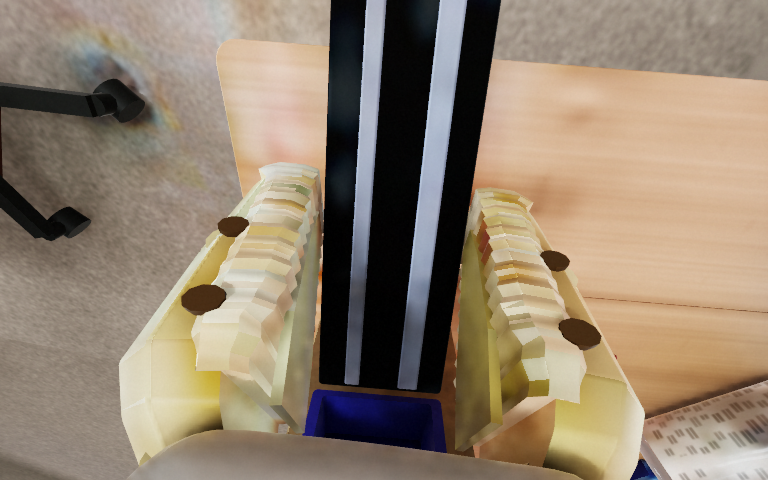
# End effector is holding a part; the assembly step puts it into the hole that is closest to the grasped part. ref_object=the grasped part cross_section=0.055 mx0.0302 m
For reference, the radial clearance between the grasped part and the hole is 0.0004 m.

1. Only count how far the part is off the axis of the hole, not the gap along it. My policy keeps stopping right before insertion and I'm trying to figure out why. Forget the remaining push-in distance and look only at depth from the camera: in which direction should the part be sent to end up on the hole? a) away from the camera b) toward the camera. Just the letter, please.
b
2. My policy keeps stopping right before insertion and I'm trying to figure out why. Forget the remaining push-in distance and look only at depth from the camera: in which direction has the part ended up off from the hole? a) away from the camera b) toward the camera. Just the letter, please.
a
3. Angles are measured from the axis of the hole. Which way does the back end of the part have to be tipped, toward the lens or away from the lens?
Toward the lens
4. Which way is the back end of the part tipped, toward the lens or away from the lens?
Away from the lens
